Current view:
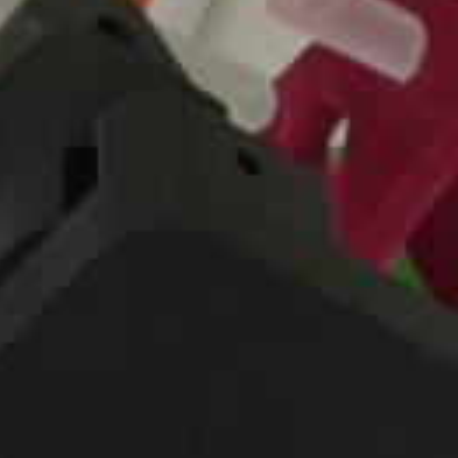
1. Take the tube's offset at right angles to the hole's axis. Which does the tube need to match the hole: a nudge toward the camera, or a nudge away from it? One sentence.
It needs a nudge toward the camera.
